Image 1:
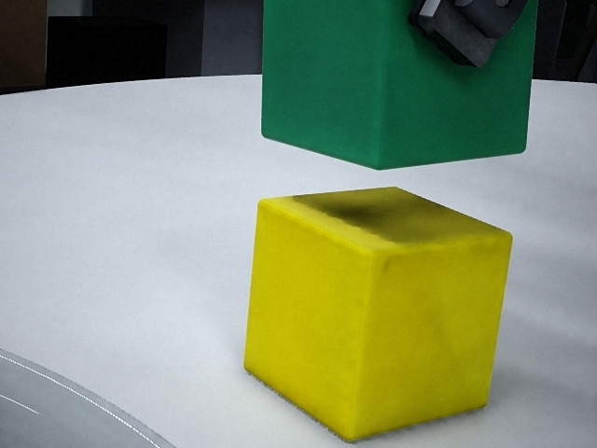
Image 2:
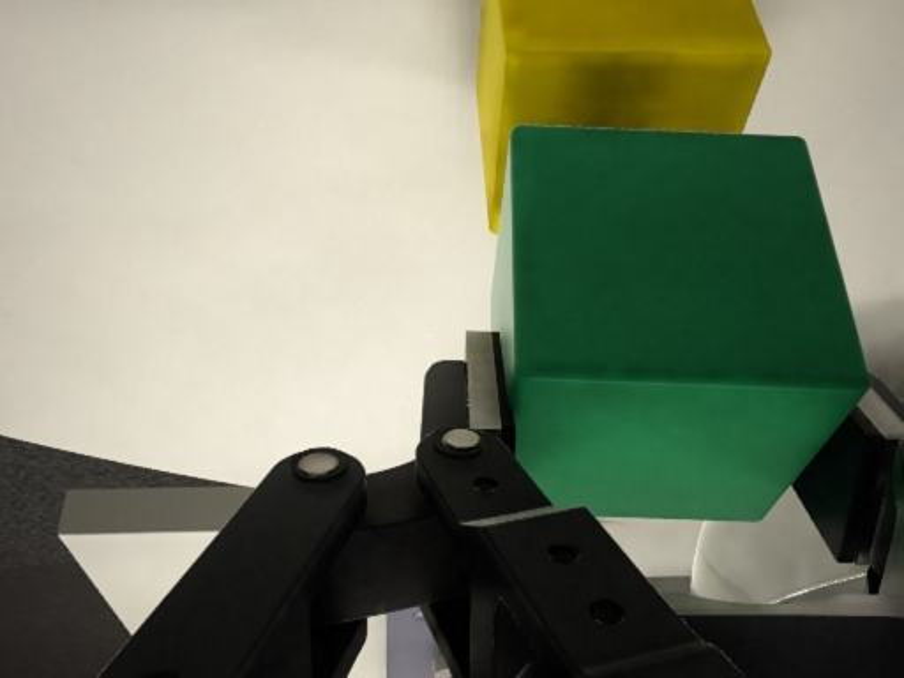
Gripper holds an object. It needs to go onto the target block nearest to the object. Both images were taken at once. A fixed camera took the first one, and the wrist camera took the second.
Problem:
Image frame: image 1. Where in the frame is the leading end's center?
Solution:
(390, 146)
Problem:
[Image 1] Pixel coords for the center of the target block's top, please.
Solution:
(384, 214)
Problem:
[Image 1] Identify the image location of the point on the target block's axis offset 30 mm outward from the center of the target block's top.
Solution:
(397, 102)
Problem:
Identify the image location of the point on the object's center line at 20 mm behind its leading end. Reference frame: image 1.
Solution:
(394, 69)
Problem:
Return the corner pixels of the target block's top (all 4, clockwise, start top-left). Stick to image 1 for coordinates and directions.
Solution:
(255, 197), (395, 184), (517, 232), (370, 252)
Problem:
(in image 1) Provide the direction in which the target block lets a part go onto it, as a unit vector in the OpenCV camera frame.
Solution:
[-0.10, 0.96, 0.28]
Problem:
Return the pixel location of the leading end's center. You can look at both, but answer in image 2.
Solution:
(630, 223)
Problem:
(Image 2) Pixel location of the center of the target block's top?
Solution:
(618, 154)
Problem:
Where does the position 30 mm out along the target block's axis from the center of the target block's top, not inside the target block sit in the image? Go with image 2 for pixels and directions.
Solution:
(643, 269)
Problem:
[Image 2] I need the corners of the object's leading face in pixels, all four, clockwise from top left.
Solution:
(511, 119), (808, 131), (724, 304), (490, 295)
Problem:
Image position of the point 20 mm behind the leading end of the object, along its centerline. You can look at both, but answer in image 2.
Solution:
(640, 309)
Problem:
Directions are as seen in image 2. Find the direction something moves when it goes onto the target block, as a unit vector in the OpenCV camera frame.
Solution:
[-0.05, -0.81, 0.58]
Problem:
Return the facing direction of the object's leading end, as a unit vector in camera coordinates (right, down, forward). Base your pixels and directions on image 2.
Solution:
[0.02, -0.83, 0.55]
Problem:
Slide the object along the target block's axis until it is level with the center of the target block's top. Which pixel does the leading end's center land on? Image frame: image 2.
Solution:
(616, 155)
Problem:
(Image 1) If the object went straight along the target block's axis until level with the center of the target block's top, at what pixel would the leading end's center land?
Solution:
(382, 214)
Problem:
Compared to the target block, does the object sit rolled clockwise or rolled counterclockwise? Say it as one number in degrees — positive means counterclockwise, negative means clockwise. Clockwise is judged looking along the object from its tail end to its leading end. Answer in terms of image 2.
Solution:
0
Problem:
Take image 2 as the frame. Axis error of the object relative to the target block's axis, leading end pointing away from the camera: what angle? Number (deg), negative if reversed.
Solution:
0
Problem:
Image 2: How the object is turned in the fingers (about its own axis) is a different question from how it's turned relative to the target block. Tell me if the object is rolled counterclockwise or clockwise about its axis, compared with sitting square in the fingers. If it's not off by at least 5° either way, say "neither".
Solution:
neither
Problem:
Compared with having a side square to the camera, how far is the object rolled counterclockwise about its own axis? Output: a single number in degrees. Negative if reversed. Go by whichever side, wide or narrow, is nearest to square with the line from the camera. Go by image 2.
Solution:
-15
